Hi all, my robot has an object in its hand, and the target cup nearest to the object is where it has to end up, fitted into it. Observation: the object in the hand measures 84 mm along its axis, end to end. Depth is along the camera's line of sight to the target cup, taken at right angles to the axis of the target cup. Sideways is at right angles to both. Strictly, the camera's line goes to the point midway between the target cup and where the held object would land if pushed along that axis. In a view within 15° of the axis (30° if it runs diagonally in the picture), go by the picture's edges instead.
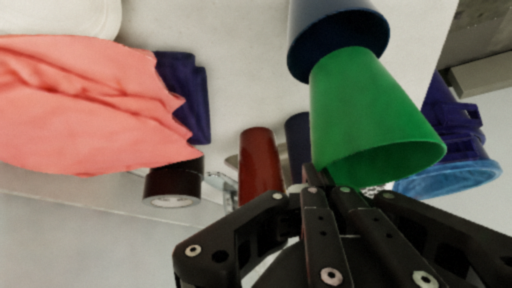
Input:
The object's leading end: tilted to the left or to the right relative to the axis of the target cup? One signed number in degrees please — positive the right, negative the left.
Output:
-2
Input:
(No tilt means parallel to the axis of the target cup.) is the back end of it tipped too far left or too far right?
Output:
right
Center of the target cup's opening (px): (336, 54)
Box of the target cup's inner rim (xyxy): [288, 10, 387, 85]
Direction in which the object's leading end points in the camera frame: [-0.10, -0.88, 0.47]
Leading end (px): (341, 72)
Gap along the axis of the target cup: 15.7 mm
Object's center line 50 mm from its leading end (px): (359, 125)
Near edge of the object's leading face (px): (334, 50)
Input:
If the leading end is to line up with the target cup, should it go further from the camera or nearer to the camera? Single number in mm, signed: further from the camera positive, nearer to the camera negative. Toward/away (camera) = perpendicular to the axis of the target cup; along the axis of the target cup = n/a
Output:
-4.5
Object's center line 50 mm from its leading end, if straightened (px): (357, 126)
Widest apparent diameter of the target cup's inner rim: 106 px
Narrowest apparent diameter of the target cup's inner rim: 65 px
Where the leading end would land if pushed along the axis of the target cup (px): (336, 57)
